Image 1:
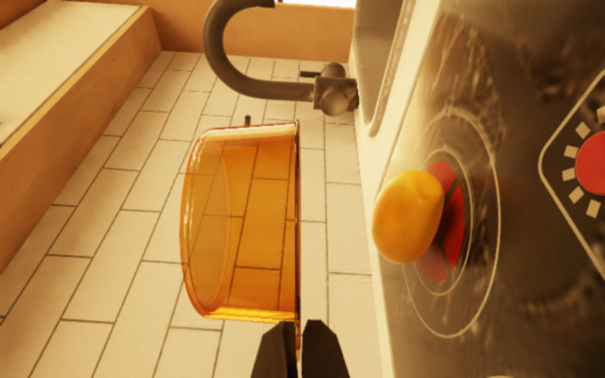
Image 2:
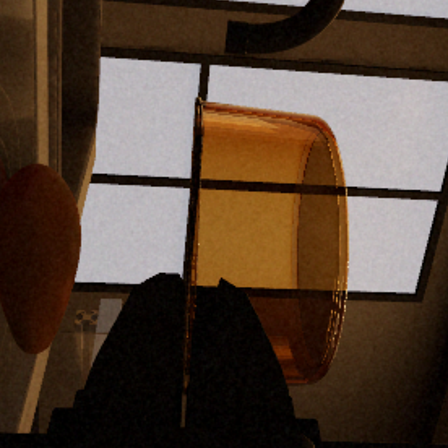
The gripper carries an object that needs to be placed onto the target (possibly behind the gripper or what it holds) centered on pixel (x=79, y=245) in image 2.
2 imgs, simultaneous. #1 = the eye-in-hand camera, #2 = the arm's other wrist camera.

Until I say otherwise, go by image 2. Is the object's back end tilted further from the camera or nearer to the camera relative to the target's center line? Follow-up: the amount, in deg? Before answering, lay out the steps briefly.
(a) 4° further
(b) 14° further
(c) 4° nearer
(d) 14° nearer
Leading end at (188, 241)
30 mm back along its center line: (290, 245)
If it were straight, that would be at (288, 245)
The difference has a component of 1.5 px nearer to the camera
At about 0.78 px/mm, that's 1.5 / 0.78 = 1.9 mm
Its back end leans asin(1.9 / 30) = 4° that way, so its leading end points further from the camera
So: c
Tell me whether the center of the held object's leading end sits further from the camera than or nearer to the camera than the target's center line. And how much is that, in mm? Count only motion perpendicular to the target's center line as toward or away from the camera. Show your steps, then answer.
Image 2: leading end at (188, 241), target at (79, 245)
Image 1: leading end at (299, 220), target at (374, 218)
Let g be the gap along the axis, d the offset away from image 2's camera, and s the offset downward in image 2
s ≈ -2.3 mm
In image 2 it looks 31.3 mm out along the axis: 1.0 g + 0.09 d = 31.3
In image 1 it looks 2.9 mm across the axis (down is positive): -0.99 d - 0.13 s = 2.9
Solving: g = 31.5 mm, d = -2.6 mm
So: 2.6 mm nearer
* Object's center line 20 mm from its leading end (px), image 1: (252, 220)
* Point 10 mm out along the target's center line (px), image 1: (350, 216)
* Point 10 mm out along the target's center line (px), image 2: (114, 246)
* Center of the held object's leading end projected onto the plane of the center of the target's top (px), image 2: (79, 237)
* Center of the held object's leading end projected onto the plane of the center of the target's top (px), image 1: (372, 225)
